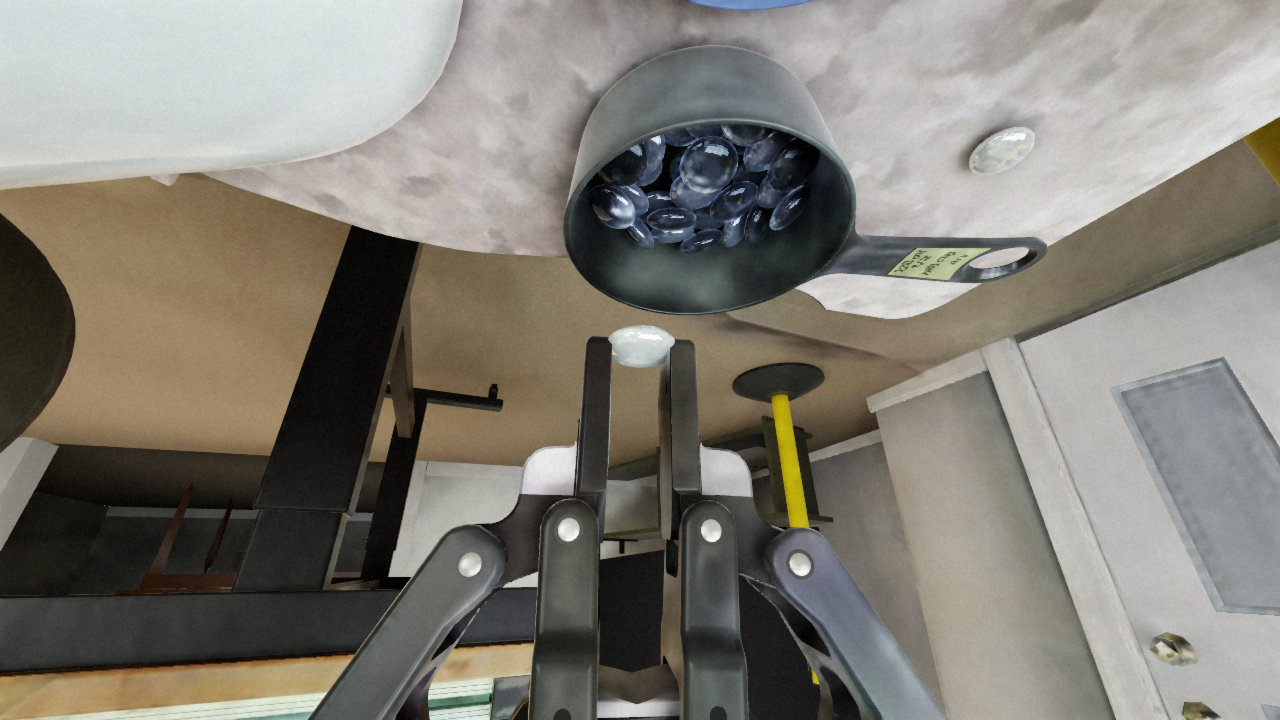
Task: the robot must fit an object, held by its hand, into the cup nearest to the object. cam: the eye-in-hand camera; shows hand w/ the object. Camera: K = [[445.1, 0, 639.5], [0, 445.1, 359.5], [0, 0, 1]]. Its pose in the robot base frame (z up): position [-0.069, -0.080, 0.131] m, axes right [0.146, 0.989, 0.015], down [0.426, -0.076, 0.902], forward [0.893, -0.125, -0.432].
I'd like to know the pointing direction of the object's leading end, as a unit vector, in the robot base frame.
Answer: [0.00, 0.01, -1.00]
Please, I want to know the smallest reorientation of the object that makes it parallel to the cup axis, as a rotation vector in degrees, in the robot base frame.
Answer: [-1, 0, 0]
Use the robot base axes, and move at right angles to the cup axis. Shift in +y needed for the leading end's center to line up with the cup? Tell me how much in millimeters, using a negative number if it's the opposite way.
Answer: 18.7
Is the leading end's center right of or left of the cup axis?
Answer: Left
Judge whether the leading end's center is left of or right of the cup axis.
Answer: Left
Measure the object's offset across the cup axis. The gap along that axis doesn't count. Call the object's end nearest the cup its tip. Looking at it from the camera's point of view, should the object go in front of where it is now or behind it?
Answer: behind
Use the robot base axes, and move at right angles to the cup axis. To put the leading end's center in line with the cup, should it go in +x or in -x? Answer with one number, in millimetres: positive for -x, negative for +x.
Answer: -13.2
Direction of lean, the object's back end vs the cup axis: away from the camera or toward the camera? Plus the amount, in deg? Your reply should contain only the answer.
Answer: 0 degrees
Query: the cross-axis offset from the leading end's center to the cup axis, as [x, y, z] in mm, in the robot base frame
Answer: [13.2, 18.7, 0.0]
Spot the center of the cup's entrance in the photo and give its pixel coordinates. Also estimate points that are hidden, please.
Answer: (704, 243)
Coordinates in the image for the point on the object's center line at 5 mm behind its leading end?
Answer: (640, 351)
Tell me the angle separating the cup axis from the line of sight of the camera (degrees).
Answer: 50 degrees
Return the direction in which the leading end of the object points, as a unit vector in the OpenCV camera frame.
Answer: [0.00, -0.90, 0.43]
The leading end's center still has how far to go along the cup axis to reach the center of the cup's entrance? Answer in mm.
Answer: 37.5 mm
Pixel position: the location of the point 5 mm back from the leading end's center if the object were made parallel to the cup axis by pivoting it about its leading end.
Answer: (641, 351)
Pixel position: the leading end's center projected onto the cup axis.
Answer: (715, 351)
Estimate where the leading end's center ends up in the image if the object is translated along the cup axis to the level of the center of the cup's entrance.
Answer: (638, 220)
